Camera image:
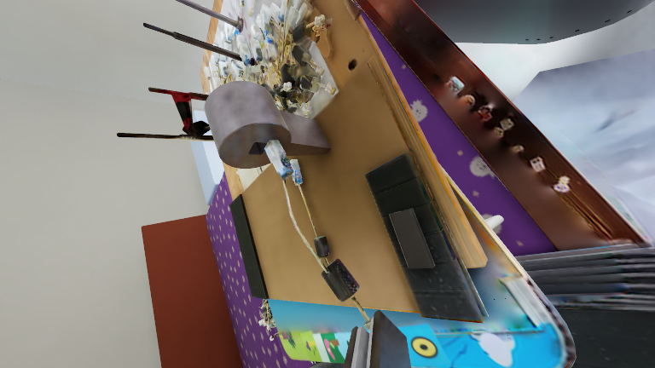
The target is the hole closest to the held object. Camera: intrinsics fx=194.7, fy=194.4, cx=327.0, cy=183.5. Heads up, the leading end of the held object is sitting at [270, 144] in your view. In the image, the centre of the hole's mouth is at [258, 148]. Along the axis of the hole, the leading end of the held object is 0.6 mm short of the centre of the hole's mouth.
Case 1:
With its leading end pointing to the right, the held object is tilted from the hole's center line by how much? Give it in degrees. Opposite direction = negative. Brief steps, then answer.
Leading end at [270, 144]
50 mm back along its center line: [302, 198]
If it were straight, that would be at [295, 201]
The difference has a component of 7.0 px to the right
At about 1.46 px/mm, that's 7.0 / 1.46 = 4.8 mm
Its back end leans asin(4.8 / 50) = 6° that way, so its leading end points to the left
=> -6

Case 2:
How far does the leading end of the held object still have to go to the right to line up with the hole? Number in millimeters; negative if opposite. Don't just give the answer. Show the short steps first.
Leading end at [270, 144], hole at [258, 148]
Gap along the axis ≈ 0.6 mm
Pushed straight in, it lands at [270, 143]
Its miss has a component of 13.4 px to the right
Scale that way ≈ 1.34 px/mm
Offset = 13.4 / 1.34 = 10.0 mm
=> -10.0

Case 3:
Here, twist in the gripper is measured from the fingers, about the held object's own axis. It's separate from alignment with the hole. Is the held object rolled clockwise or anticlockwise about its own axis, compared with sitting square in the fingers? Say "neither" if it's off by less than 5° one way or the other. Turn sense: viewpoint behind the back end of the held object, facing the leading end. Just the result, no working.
anticlockwise

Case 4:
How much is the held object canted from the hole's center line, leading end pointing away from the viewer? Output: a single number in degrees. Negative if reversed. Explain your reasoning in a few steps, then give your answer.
If it were straight, the held object would be seen about 55° from end-on
It's seen about 57° from end-on
Its back end leans 57 - 55 = 2° away from the viewer, so its leading end points toward the viewer
=> -2

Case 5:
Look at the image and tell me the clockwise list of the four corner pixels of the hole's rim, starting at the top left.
[254, 142], [268, 143], [261, 154], [247, 154]

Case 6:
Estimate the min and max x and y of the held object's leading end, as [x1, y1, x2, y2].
[263, 139, 278, 149]

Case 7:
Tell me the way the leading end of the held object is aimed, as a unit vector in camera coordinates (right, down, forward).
[-0.51, -0.82, 0.26]
